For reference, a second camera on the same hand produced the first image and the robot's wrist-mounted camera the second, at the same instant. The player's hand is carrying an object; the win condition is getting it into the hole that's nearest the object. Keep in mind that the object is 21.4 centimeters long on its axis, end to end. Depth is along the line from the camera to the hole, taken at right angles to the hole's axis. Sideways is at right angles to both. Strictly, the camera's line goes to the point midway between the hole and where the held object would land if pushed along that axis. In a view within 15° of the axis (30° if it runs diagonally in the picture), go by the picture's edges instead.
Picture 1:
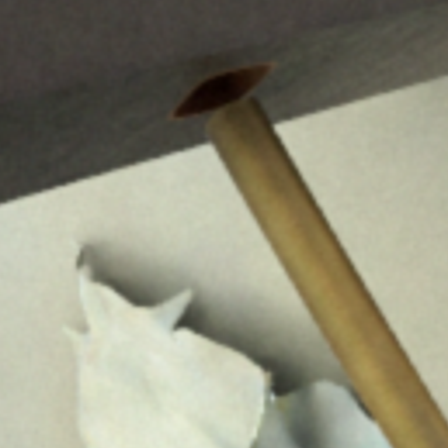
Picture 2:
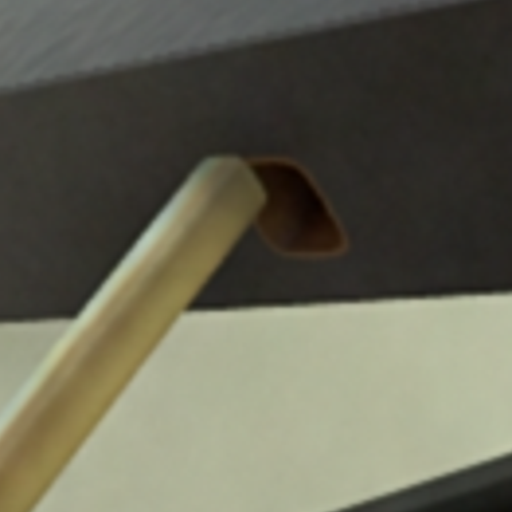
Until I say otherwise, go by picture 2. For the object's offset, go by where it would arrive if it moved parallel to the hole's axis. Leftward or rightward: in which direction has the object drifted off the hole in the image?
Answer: Leftward

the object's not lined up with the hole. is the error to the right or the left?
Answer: to the left

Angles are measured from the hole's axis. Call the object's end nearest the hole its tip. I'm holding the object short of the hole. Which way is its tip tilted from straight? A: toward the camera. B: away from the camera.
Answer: A

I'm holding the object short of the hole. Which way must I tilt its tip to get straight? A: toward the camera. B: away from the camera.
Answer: B
